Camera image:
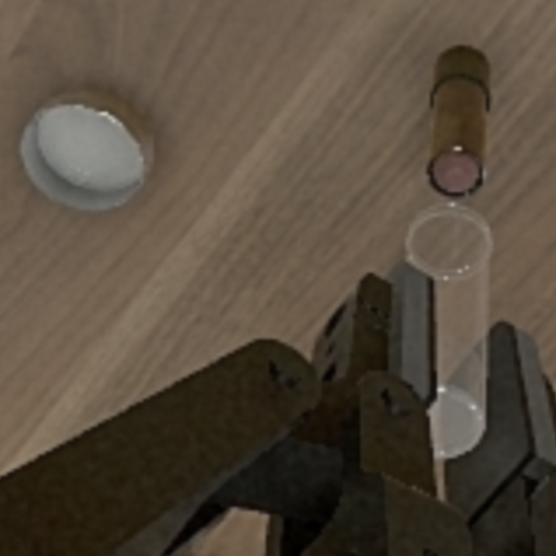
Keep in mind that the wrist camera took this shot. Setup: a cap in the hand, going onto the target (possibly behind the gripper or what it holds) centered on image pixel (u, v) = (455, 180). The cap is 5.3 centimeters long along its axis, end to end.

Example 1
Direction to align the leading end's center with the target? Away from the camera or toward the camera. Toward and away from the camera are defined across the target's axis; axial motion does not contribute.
Away

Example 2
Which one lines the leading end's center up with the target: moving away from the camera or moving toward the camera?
Away
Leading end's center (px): (449, 238)
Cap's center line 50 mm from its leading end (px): (435, 413)
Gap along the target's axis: 34 mm
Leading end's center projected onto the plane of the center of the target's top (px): (455, 156)
